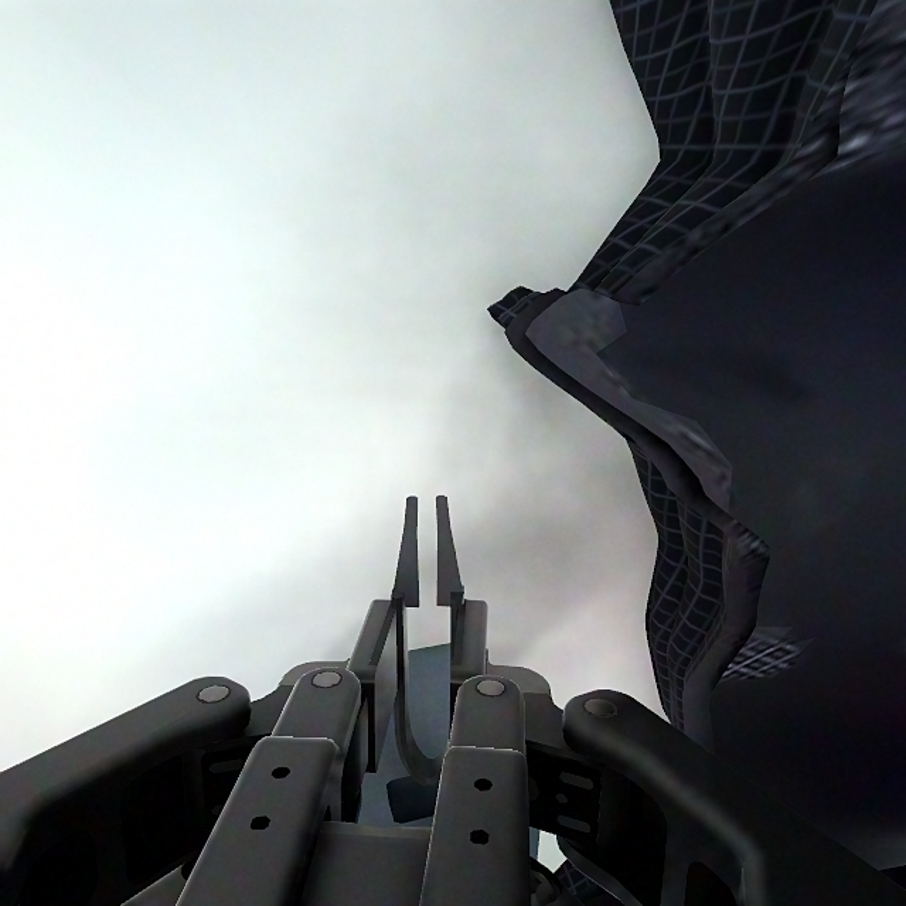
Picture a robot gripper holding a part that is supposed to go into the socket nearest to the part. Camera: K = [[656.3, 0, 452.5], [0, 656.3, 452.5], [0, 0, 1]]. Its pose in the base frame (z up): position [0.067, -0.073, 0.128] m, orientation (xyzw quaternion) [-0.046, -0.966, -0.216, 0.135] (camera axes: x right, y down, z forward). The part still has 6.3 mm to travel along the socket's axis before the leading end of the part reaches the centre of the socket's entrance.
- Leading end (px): (430, 777)
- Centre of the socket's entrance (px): (430, 792)
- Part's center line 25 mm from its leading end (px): (429, 693)
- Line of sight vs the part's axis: 48 degrees
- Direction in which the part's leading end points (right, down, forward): [0.00, 0.96, 0.27]
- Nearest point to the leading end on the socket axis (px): (430, 776)
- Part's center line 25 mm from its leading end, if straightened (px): (429, 705)
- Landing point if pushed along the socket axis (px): (430, 793)
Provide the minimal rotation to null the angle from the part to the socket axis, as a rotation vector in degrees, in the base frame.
[-9, 0, 2]
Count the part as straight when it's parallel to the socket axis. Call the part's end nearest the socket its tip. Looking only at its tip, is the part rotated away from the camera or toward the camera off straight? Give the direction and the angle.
Toward the camera, 9°
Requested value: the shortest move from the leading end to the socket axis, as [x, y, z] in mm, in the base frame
[-0.2, 0.0, -0.2]
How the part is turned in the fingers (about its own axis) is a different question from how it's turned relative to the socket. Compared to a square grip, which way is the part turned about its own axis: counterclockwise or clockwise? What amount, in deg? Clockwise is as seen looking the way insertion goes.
1 degree clockwise
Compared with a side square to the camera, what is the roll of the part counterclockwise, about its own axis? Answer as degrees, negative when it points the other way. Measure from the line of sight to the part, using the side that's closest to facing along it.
-6
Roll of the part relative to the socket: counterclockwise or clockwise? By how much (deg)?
20 degrees clockwise
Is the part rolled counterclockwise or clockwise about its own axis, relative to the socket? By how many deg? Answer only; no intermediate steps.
20 degrees clockwise
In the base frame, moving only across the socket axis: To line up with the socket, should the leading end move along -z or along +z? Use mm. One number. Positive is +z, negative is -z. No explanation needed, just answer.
-0.2
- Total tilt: 9 degrees
